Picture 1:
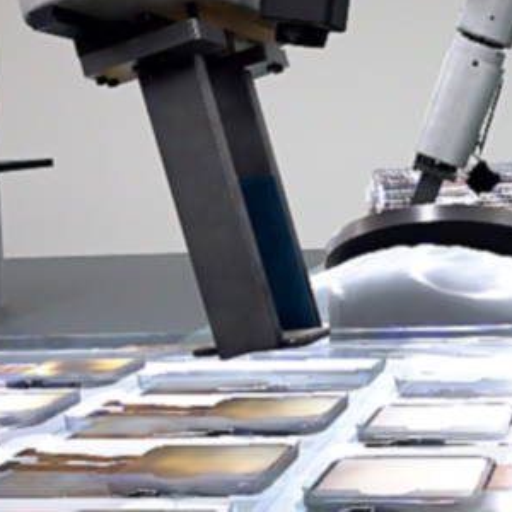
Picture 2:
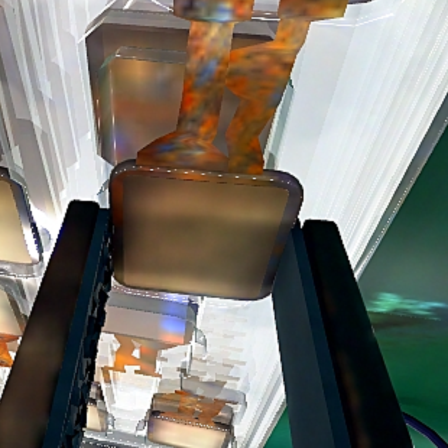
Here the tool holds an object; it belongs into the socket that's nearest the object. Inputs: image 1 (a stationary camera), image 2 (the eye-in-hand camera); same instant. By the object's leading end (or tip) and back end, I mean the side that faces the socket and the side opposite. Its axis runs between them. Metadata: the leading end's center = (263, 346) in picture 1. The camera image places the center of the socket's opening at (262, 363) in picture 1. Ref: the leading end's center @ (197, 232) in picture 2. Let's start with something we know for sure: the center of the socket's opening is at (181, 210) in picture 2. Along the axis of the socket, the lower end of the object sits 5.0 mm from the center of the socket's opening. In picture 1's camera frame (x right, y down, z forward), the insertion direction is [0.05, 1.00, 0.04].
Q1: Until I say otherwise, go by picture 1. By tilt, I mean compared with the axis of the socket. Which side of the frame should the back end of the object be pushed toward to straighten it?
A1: Right
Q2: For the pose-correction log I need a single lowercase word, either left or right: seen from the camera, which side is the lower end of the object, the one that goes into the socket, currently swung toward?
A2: right
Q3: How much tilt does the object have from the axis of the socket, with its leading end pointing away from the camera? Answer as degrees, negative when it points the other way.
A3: -5
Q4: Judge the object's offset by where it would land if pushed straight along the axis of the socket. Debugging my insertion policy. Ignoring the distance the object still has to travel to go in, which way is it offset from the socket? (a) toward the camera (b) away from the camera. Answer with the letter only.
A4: b
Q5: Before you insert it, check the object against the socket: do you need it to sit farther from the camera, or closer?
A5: Closer
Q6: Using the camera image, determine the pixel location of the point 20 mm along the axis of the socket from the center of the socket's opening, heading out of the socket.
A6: (258, 301)
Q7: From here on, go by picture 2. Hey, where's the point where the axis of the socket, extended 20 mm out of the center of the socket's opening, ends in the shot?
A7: (169, 298)
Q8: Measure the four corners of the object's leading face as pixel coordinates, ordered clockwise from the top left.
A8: (109, 154), (309, 170), (269, 294), (112, 278)
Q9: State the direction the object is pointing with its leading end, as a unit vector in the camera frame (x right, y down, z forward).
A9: [0.13, -0.69, 0.71]
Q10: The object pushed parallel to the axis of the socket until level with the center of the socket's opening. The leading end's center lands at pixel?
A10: (199, 211)
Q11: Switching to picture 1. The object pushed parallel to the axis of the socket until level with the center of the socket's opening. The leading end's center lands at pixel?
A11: (264, 361)
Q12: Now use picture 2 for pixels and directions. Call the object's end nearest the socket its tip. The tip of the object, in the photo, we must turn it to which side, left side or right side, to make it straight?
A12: right
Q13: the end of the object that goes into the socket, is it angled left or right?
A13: left
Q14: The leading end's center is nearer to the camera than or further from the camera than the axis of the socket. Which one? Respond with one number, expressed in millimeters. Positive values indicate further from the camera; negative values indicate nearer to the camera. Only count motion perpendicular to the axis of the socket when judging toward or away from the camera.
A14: -0.4
